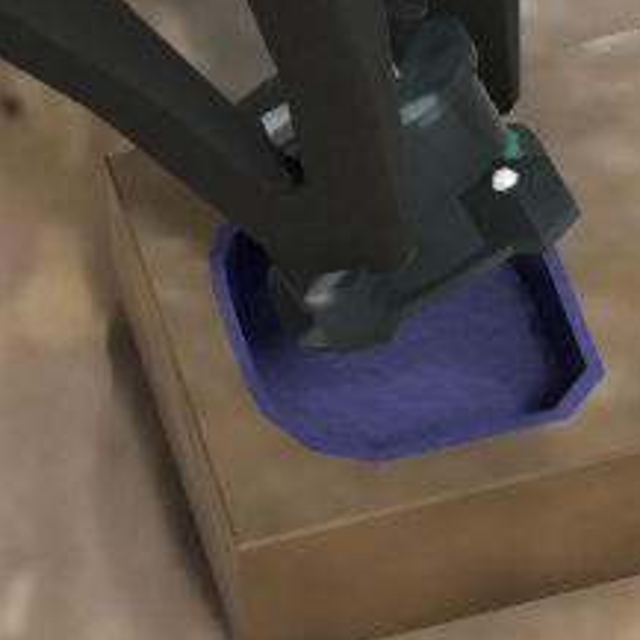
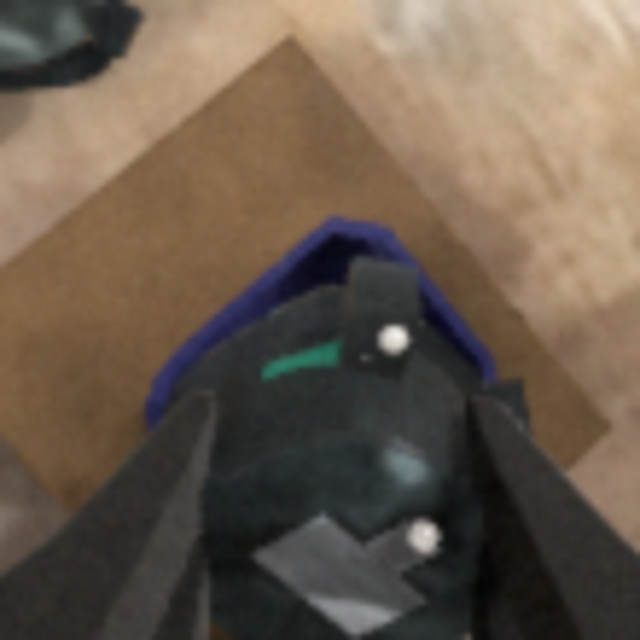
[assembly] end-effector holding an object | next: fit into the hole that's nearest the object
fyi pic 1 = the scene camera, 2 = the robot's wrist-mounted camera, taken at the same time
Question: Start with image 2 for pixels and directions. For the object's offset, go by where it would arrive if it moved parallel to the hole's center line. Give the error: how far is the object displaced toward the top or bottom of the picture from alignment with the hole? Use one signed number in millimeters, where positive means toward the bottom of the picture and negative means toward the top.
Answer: -2.9 mm
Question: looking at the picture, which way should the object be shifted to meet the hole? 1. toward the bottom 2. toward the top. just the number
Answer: 1
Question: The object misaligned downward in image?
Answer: No
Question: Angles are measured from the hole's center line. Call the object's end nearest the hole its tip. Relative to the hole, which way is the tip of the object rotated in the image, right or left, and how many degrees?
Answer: Right, 9 degrees
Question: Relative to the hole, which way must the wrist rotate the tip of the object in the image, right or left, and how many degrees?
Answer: Left, 9 degrees
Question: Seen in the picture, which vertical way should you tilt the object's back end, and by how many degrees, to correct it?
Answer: Up, 34°
